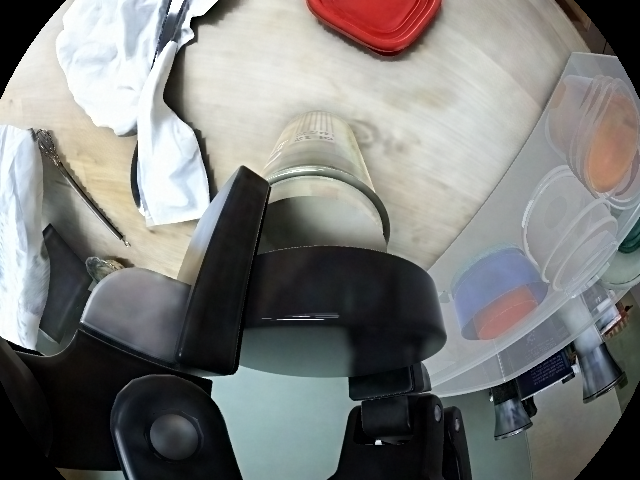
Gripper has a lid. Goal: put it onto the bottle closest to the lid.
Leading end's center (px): [325, 313]
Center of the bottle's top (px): [310, 262]
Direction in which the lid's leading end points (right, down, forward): [0.01, -0.76, 0.65]
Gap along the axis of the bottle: 20 mm
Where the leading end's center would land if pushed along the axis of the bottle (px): [325, 252]
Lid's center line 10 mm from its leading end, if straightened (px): [325, 354]
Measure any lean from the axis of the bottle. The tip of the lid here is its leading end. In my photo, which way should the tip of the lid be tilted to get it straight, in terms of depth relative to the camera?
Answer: Away from the camera
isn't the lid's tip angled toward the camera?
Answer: yes
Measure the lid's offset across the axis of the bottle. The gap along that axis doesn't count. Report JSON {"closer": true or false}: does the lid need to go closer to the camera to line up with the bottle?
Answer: {"closer": false}
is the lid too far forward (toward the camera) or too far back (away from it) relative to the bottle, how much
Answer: too far forward, 4 mm
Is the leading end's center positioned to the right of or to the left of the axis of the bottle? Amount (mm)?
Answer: Right, 4 mm
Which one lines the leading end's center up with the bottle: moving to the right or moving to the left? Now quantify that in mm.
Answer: Left, 4 mm
